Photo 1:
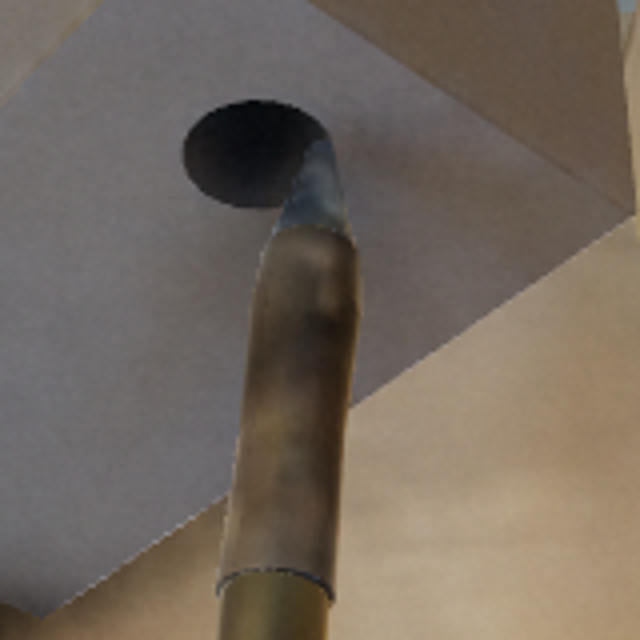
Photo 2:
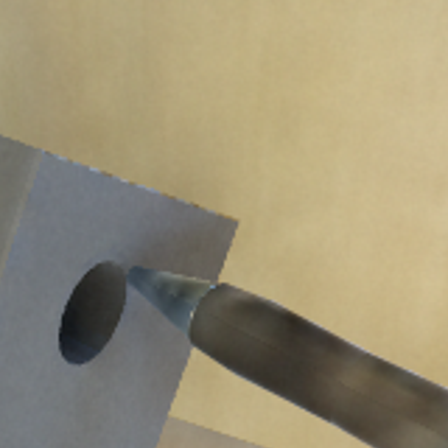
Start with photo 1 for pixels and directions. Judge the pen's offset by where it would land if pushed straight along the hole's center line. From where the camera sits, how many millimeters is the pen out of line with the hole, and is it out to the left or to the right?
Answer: 6.2 mm, to the right

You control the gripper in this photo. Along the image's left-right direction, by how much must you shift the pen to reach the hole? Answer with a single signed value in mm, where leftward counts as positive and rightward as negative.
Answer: +6.2 mm

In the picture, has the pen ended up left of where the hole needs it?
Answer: No

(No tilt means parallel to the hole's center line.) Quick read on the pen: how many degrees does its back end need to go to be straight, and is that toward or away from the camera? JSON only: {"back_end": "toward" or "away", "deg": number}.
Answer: {"back_end": "toward", "deg": 2}

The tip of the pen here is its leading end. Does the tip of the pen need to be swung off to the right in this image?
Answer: No.

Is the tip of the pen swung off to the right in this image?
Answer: Yes.

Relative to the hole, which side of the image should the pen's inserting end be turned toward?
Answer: Left

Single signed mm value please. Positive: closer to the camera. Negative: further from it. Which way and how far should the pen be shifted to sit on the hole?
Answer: -3.5

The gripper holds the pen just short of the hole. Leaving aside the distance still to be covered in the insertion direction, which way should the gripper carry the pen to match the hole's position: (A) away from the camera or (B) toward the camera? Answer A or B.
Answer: A

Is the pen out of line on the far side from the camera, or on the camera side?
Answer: On the camera side, 3.5 mm.
